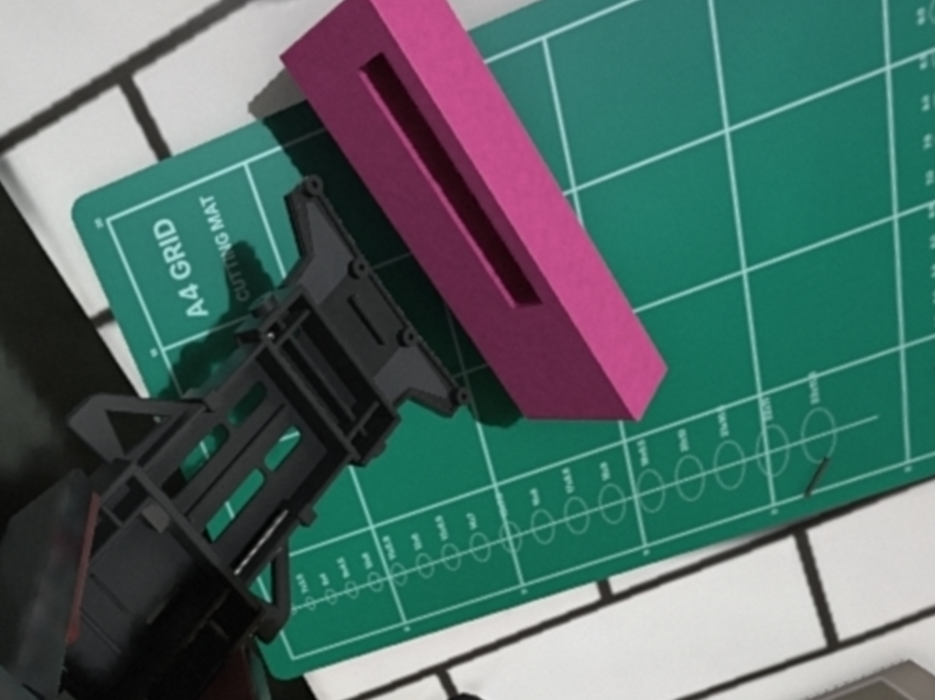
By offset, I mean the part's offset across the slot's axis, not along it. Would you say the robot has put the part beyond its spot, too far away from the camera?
Yes
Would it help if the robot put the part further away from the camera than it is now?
No
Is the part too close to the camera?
No.
